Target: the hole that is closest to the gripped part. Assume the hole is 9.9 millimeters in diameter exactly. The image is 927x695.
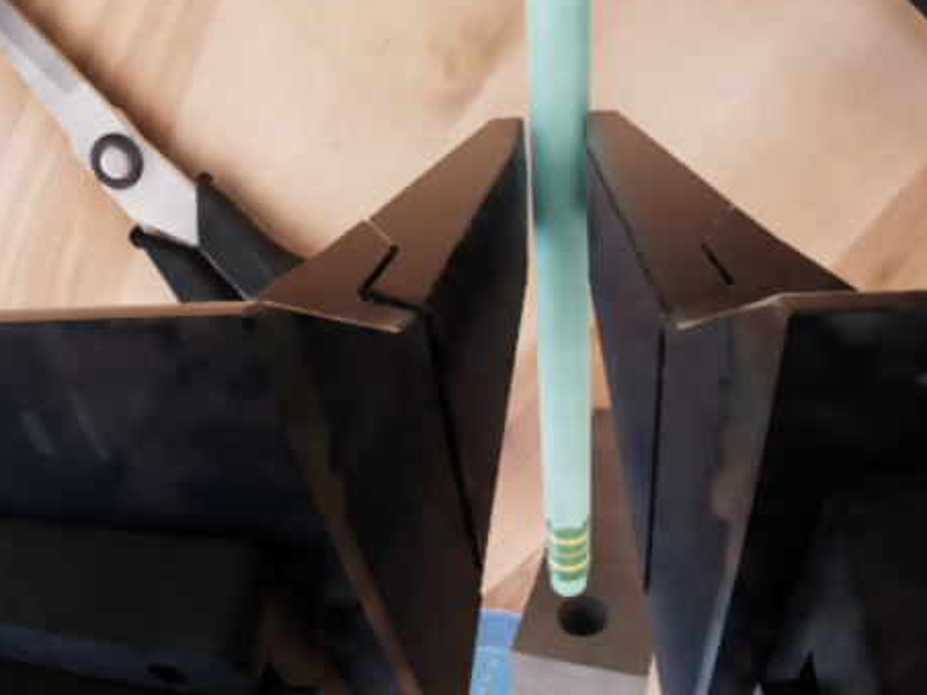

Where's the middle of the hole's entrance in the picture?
(582,615)
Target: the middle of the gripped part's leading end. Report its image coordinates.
(569,585)
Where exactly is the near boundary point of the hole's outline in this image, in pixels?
(583,636)
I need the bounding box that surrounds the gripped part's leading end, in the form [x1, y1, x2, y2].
[551, 571, 586, 598]
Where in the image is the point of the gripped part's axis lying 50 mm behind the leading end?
(564,364)
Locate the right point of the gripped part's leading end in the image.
(586,585)
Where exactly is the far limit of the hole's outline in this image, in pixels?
(582,595)
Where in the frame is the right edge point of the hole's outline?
(609,615)
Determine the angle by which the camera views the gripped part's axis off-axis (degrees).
38°
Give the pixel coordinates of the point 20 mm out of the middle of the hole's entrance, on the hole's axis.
(583,549)
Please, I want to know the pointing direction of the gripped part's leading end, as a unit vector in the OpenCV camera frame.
[0.00, 0.86, 0.51]
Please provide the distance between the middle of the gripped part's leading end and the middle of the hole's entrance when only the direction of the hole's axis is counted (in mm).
9.5 mm
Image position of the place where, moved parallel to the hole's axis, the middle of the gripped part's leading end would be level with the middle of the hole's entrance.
(569,614)
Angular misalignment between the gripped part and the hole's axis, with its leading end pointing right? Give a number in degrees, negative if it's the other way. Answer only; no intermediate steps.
0
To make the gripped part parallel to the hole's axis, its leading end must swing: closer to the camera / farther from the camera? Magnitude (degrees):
farther, 1°
